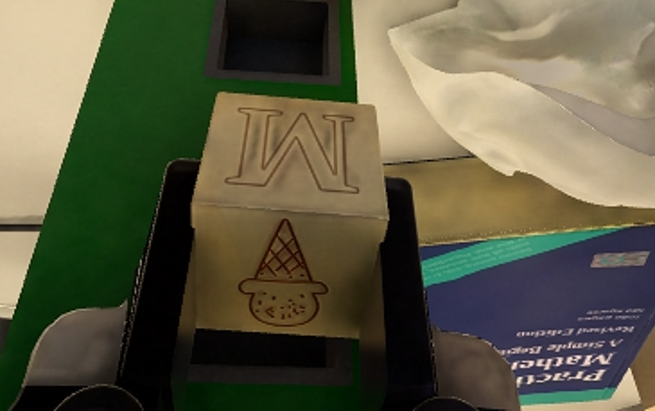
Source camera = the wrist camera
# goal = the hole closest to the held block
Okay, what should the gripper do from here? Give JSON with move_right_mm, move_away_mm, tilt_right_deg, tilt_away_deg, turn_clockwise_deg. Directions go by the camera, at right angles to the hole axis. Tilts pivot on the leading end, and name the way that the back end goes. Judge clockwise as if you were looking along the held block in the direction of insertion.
{"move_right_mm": -3.8, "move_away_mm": 1.3, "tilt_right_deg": 0, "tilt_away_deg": -15, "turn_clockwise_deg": -2}

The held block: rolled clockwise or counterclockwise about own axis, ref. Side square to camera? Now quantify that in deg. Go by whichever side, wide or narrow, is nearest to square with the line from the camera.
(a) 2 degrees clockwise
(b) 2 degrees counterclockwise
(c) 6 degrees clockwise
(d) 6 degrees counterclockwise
b

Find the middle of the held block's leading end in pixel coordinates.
[281, 266]

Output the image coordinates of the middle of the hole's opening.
[260, 289]

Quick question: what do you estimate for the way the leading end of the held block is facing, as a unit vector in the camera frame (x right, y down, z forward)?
[-0.11, 0.85, 0.52]

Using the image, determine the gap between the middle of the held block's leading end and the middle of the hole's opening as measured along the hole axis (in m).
0.0134 m

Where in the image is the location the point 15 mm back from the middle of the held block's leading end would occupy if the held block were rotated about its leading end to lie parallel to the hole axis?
[286, 227]

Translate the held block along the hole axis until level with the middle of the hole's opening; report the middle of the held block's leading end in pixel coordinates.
[278, 296]
